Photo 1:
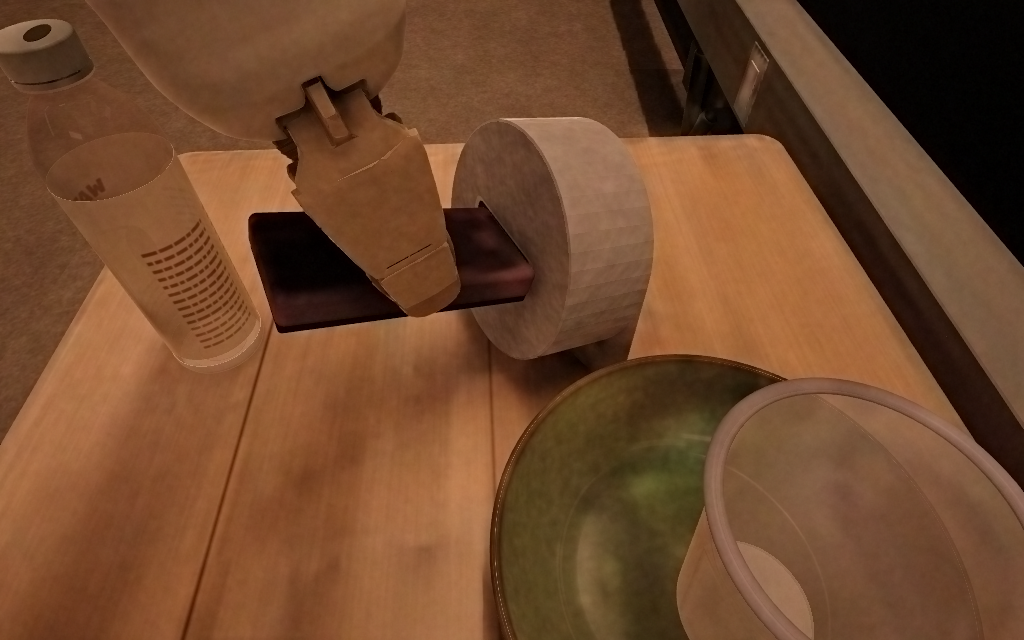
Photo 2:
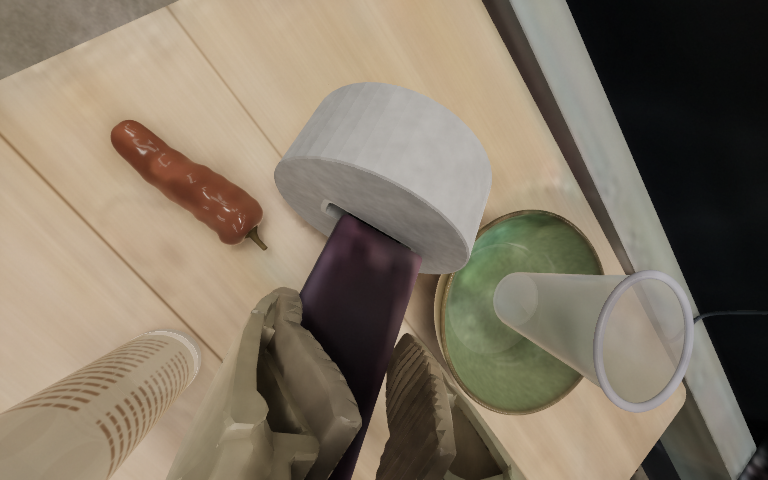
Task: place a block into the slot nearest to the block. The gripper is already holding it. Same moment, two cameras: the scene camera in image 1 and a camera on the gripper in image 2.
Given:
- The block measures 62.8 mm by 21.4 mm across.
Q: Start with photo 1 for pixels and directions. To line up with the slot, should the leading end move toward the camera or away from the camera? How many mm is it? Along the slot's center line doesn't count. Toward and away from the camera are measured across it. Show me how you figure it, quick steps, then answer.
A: Photo 1: leading end at [506, 252], slot at [500, 244]
Photo 2: leading end at [380, 238], slot at [367, 230]
Let g be the gap along the axis, d the offset away from photo 1's camera, and s the offset downward in photo 1
s ≈ 4.9 mm
In photo 1 it looks -2.9 mm out along the axis: 0.88 g + 0.48 d = -2.9
In photo 2 it looks 10.5 mm across the axis (right is positive): -0.86 d + 0.51 s = 10.5
Solving: g = 1.8 mm, d = -9.3 mm
Answer: Away, 9.3 mm
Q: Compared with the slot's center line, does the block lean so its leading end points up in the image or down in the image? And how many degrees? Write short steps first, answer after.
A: Leading end at [506, 252]
50 mm back along its center line: [425, 258]
If it were straight, that would be at [423, 265]
The difference has a component of 6.3 px up in the image
At about 1.94 px/mm, that's 6.3 / 1.94 = 3.2 mm
Its tail end leans asin(3.2 / 50) = 4° that way, so its leading end points down in the image
Answer: Down, 4 degrees
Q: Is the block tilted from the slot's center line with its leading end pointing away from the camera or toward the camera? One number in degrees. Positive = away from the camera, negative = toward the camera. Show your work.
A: If it were straight, the block would be seen about 61° from end-on
It's seen about 58° from end-on
Its tail end leans 61 - 58 = 3° toward the camera, so its leading end points away from the camera
Answer: 3
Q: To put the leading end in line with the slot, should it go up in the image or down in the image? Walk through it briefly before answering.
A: Leading end at [506, 252], slot at [500, 244]
Gap along the axis ≈ 1.7 mm
Pushed straight in, it lands at [508, 252]
Its miss has a component of 8.6 px down in the image
Scale that way ≈ 1.76 px/mm
Offset = 8.6 / 1.76 = 4.9 mm
Answer: Up
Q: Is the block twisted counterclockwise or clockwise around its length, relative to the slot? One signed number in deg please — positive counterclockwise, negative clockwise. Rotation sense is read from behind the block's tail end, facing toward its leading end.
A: 0
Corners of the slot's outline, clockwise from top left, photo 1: [479, 197], [530, 264], [521, 294], [473, 227]
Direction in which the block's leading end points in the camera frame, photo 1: [0.84, -0.13, 0.53]
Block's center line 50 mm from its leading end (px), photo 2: [351, 307]
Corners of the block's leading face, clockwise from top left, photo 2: [346, 211], [424, 256], [409, 261], [337, 221]
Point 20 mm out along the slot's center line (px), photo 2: [355, 255]
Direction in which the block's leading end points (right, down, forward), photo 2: [0.35, -0.84, 0.42]
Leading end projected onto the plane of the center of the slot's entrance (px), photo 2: [381, 236]
